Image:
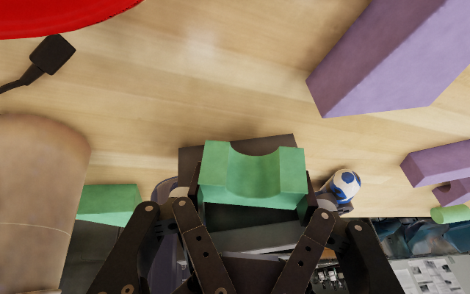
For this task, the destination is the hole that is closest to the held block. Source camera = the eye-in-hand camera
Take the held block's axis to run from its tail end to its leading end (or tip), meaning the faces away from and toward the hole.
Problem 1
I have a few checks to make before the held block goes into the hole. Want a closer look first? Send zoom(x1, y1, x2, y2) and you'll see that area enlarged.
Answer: zoom(170, 120, 340, 290)
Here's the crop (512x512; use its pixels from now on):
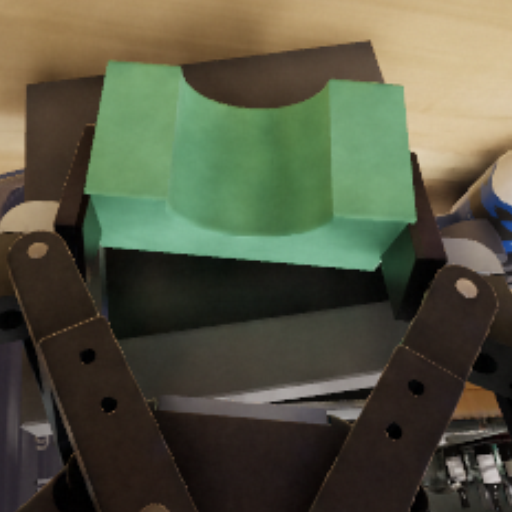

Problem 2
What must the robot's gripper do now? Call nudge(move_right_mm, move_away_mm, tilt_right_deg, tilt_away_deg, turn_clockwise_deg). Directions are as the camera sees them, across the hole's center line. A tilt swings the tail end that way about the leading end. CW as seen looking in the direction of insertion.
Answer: nudge(0.9, -12.0, -4, 2, -12)
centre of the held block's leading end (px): x=239, y=195
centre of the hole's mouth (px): x=241, y=244
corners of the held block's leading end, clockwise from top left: x=118, y=126, x=367, y=148, x=375, y=272, x=98, y=247
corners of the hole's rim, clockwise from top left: x=96, y=195, x=360, y=159, x=402, y=299, x=103, y=342
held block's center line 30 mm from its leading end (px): x=250, y=147
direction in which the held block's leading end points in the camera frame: [-0.03, 0.53, 0.85]
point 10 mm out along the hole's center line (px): x=241, y=230
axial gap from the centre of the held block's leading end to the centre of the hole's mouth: 5.7 mm
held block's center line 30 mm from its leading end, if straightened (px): x=241, y=143
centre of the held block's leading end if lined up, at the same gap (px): x=241, y=236
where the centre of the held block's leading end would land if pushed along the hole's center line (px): x=239, y=203
